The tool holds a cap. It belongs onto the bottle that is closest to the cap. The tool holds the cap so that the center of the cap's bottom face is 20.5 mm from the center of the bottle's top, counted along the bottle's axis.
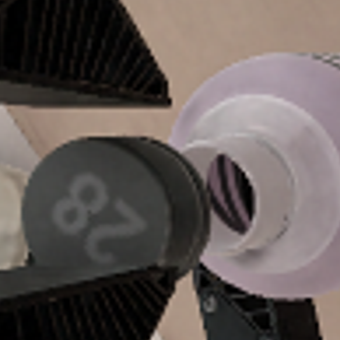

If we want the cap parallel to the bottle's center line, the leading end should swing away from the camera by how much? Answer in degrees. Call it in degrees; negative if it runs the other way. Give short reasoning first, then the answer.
Leading end at x=138, y=214
10 mm back along its center line: x=113, y=216
If it were straight, that would be at x=109, y=222
The difference has a component of 5.4 px towards the camera
At about 4.68 px/mm, that's 5.4 / 4.68 = 1.2 mm
Its back end leans asin(1.2 / 10) = 7° that way, so its leading end points away from the camera
So: -7
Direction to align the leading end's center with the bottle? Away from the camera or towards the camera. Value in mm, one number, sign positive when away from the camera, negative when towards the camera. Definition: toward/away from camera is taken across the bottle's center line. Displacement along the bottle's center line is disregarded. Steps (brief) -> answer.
Leading end at x=138, y=214, bottle at x=208, y=200
Gap along the axis ≈ 20.5 mm
Pushed straight on, it lands at x=190, y=200
Its miss has a component of 18.1 px away from the camera
Scale that way ≈ 4.17 px/mm
Offset = 18.1 / 4.17 = 4.3 mm
So: -4.3
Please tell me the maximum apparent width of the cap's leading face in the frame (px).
157 px
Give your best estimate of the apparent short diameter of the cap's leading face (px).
146 px
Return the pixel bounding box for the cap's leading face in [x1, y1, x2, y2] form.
[65, 135, 213, 291]
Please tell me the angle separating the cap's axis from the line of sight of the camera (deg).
26 deg
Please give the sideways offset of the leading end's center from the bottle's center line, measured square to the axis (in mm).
4.5 mm
